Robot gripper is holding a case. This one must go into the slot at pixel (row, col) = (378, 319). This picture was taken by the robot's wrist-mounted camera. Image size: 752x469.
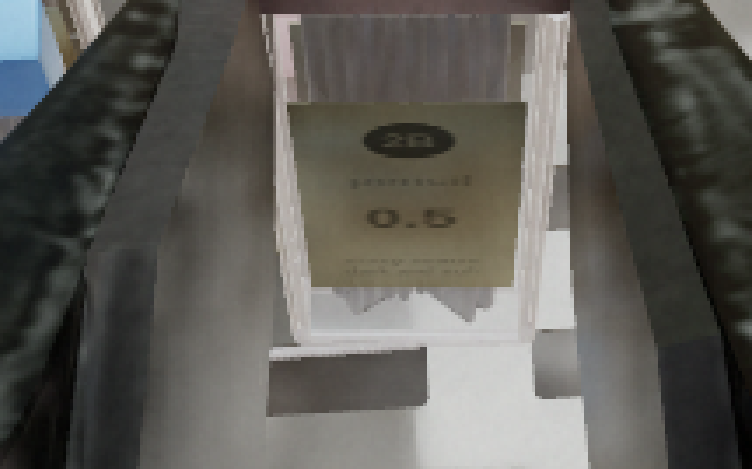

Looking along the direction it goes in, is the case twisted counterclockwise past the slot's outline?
No.

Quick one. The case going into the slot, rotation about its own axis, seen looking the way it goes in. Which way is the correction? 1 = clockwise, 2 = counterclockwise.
2

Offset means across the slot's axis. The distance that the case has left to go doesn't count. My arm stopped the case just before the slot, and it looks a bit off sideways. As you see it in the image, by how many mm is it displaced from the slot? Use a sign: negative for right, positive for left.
-8.1 mm
